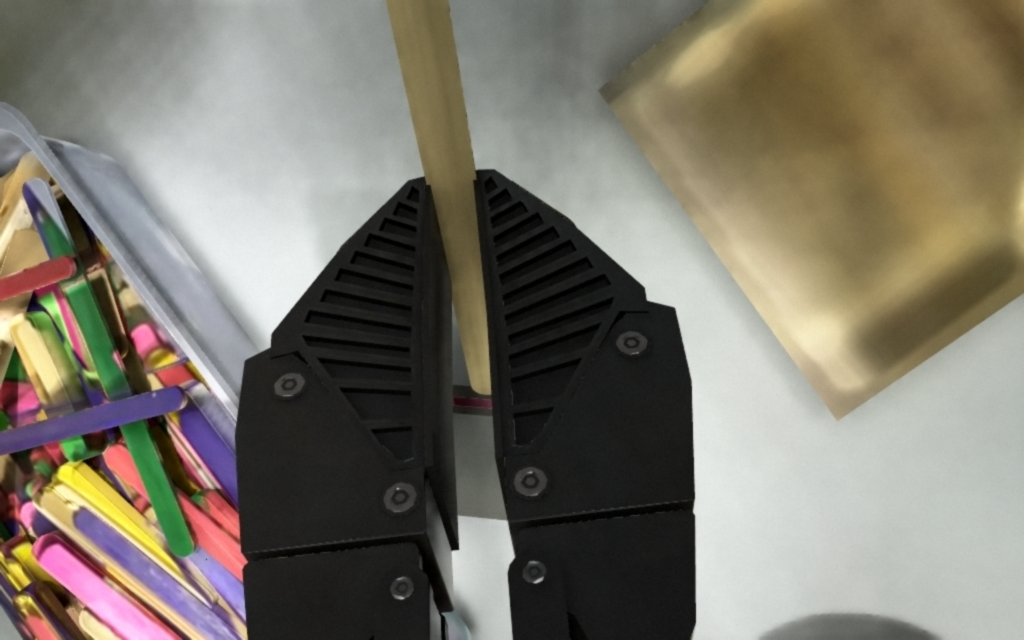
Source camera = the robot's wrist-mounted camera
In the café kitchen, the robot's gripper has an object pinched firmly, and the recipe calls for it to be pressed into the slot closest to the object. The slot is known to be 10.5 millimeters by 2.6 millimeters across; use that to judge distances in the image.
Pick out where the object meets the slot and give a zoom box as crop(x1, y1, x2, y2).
crop(400, 260, 580, 440)
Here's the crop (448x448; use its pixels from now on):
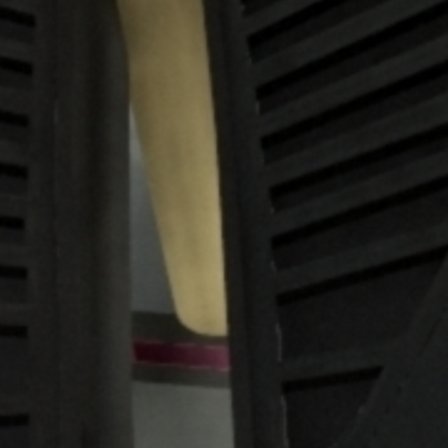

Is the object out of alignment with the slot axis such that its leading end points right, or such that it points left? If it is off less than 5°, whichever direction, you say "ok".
ok

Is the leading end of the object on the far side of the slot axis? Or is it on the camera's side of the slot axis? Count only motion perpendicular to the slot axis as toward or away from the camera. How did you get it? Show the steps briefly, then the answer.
Leading end at [228, 328], slot at [179, 354]
Gap along the axis ≈ 1.0 mm
Pushed straight in, it lands at [229, 334]
Its miss has a component of 12.4 px away from the camera
Scale that way ≈ 7.49 px/mm
Offset = 12.4 / 7.49 = 1.7 mm
Answer: far side

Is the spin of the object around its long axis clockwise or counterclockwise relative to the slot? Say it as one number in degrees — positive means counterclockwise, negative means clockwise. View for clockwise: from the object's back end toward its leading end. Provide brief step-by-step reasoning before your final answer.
Across its leading end, its midline runs from [193, 332] to [264, 324]
Matched to the slot, that would run from [193, 325] to [264, 330]
So it's rolled about 12° counterclockwise
Answer: +12

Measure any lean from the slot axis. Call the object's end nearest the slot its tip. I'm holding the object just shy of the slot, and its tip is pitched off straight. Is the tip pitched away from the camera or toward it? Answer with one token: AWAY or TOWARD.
AWAY

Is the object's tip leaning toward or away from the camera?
It's leaning away from the camera.
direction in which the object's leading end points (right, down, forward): [0.09, 0.66, 0.75]
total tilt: 5°
